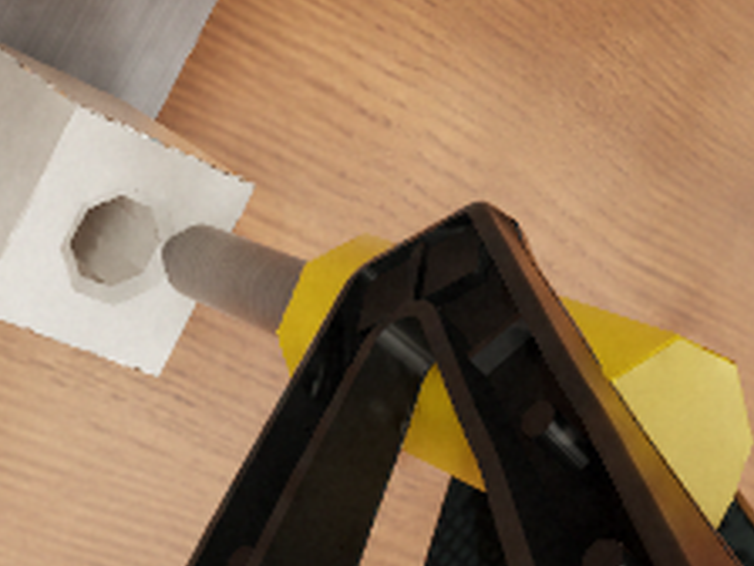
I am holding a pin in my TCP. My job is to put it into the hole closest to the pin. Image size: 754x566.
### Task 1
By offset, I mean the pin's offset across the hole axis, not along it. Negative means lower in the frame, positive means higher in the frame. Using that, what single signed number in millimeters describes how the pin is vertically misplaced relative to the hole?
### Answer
-1.4 mm
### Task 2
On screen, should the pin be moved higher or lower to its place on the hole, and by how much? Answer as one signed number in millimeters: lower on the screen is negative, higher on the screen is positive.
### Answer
+1.4 mm
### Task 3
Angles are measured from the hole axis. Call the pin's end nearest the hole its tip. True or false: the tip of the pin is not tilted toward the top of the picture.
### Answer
True
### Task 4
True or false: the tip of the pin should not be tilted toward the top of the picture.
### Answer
False
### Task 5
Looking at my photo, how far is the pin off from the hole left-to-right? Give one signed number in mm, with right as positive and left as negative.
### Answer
+5.9 mm
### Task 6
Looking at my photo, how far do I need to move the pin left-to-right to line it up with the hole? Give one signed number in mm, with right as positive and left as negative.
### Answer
-5.9 mm
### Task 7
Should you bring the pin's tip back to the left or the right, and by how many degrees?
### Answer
The right, 4°
